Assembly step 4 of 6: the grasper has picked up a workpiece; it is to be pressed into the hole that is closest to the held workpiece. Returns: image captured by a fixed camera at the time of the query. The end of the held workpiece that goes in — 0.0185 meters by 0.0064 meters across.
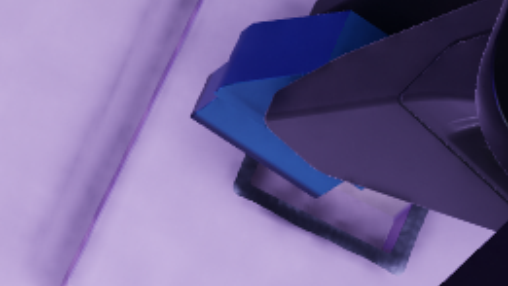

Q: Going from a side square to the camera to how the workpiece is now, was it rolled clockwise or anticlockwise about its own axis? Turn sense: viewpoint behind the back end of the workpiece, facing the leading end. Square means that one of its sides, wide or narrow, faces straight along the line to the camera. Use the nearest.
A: Anticlockwise
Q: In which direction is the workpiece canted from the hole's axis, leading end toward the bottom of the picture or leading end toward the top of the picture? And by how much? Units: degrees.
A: 6.1 degrees down
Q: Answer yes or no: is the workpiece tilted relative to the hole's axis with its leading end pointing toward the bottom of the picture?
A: Yes
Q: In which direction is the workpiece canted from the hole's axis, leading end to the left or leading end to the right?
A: Left
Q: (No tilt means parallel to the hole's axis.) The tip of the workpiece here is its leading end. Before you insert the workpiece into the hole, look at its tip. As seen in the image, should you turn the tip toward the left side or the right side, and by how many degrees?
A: The right side, 16.5 degrees
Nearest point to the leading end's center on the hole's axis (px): (346, 178)
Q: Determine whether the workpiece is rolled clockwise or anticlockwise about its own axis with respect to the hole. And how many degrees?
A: 1.4 degrees clockwise
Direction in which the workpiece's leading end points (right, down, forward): [-0.49, 0.33, 0.81]
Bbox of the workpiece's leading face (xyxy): [189, 74, 334, 199]
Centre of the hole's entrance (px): (332, 192)
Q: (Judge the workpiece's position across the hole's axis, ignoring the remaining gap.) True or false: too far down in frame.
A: False
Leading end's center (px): (262, 137)
